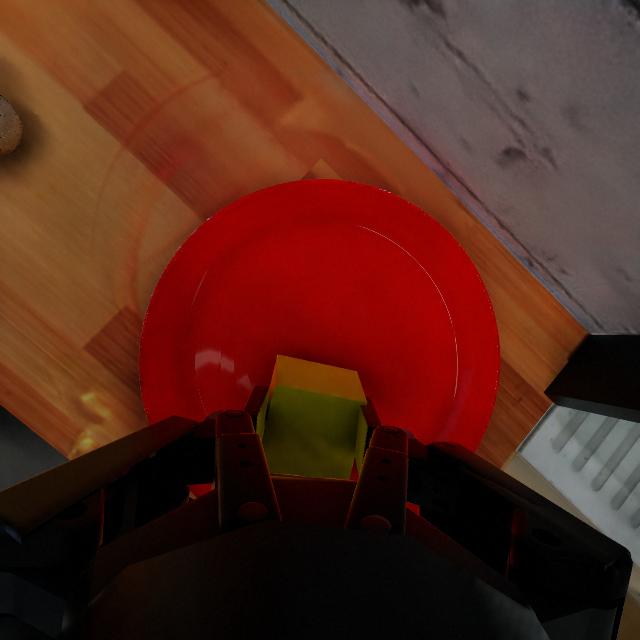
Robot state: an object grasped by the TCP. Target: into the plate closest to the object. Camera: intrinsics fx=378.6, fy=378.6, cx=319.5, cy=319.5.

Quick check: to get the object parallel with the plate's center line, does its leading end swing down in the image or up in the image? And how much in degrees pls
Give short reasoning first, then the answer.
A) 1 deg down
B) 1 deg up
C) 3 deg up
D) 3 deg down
Leading end at (308, 402)
20 mm back along its center line: (314, 413)
If it were straight, that would be at (313, 411)
The difference has a component of 2.2 px down in the image
At about 2.32 px/mm, that's 2.2 / 2.32 = 0.9 mm
Its back end leans asin(0.9 / 20) = 3° that way, so its leading end points up in the image
=> D

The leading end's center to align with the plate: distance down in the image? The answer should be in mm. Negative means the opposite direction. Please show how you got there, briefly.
Leading end at (308, 402), plate at (332, 359)
Gap along the axis ≈ 2.9 mm
Pushed straight in, it lands at (307, 401)
Its miss has a component of 41.4 px down in the image
Scale that way ≈ 2.02 px/mm
Offset = 41.4 / 2.02 = 20.5 mm
=> -20.5

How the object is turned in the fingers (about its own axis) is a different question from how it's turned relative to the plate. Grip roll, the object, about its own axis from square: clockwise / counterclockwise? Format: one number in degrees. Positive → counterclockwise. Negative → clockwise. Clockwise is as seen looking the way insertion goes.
-8

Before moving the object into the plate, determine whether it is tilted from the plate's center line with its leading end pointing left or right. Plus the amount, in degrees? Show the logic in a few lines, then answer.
Leading end at (308, 402)
20 mm back along its center line: (314, 413)
If it were straight, that would be at (313, 411)
The difference has a component of 0.5 px right
At about 2.29 px/mm, that's 0.5 / 2.29 = 0.2 mm
Its back end leans asin(0.2 / 20) = 1° that way, so its leading end points left
=> 1 deg left
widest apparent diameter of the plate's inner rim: 359 px
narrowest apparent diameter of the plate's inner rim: 351 px
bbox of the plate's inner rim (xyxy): [143, 182, 497, 539]
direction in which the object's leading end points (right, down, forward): [-0.15, -0.03, 0.99]
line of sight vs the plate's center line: 11 deg
